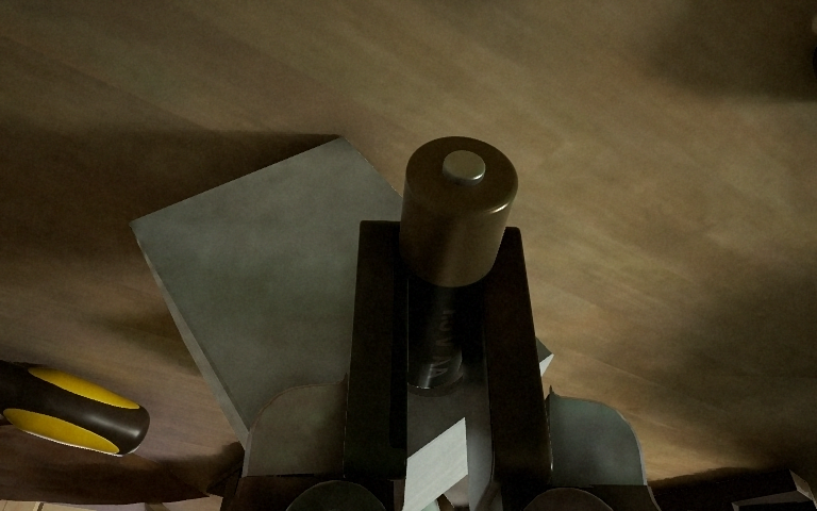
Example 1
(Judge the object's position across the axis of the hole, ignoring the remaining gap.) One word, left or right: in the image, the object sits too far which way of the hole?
left

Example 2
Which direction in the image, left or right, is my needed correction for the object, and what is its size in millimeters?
Right, 1 mm

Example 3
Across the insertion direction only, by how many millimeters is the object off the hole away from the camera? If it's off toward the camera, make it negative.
-2 mm
